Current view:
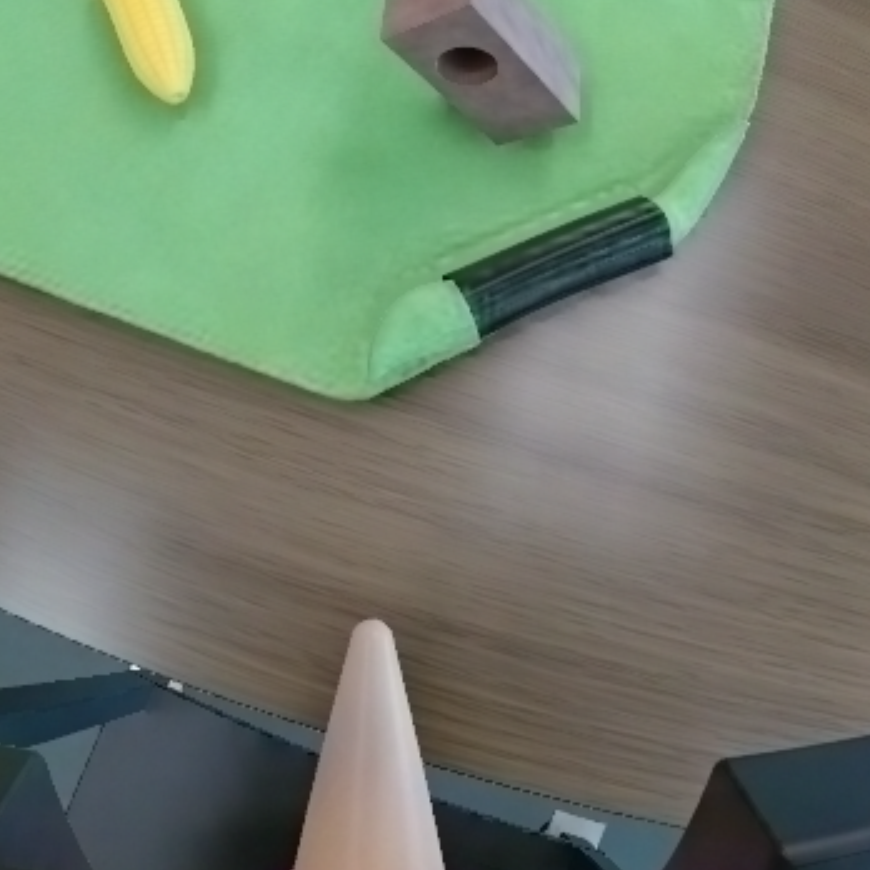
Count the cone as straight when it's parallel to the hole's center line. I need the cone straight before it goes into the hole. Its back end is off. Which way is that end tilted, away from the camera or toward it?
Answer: Away from the camera.
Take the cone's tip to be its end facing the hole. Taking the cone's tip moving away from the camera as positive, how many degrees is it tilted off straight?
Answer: -16°
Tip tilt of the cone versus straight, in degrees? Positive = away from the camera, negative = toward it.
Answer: -16°
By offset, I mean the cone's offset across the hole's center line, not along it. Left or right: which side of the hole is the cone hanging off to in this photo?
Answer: left
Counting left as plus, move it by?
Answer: -8 mm
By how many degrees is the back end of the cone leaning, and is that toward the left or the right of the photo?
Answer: 4°, toward the right.
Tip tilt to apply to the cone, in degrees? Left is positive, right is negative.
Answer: -4°
